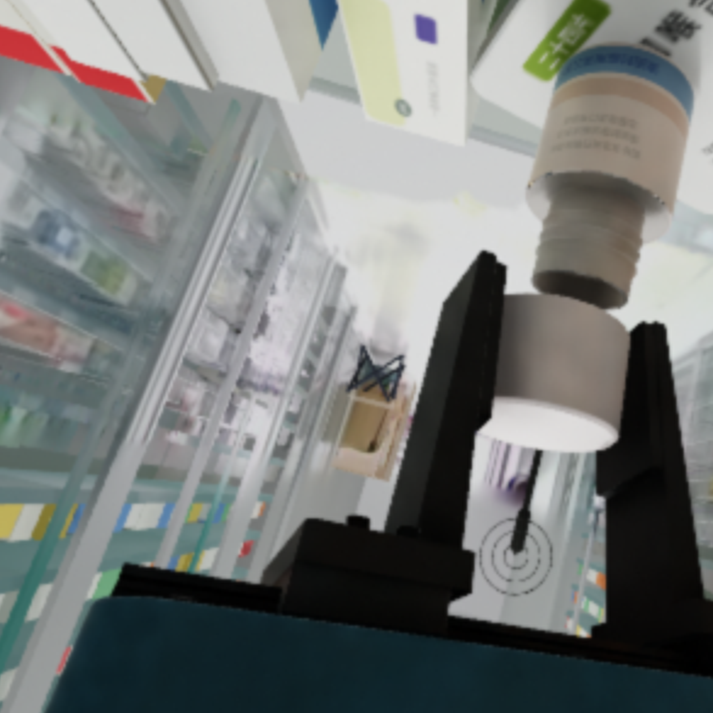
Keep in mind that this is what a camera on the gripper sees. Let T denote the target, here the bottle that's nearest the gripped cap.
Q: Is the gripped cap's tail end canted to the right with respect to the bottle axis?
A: Yes

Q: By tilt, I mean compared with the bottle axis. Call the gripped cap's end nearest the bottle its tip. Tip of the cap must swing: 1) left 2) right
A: 2

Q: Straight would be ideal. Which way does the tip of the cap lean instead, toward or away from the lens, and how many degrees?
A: Away from the lens, 7°

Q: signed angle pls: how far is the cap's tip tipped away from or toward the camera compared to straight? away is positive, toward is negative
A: +7°

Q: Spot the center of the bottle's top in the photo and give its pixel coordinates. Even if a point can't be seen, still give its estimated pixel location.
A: (579, 291)

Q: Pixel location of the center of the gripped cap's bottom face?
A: (551, 330)

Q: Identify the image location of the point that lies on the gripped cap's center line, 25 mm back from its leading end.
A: (535, 423)

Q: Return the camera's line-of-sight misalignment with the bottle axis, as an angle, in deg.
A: 69°

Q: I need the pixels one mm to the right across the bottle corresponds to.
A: 3.8

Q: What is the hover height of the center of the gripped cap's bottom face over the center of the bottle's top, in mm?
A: 12.0 mm

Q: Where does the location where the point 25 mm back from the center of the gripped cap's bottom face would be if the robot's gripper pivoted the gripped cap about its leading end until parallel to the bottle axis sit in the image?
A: (529, 424)

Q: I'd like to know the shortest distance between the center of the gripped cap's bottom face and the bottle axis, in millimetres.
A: 4.7 mm
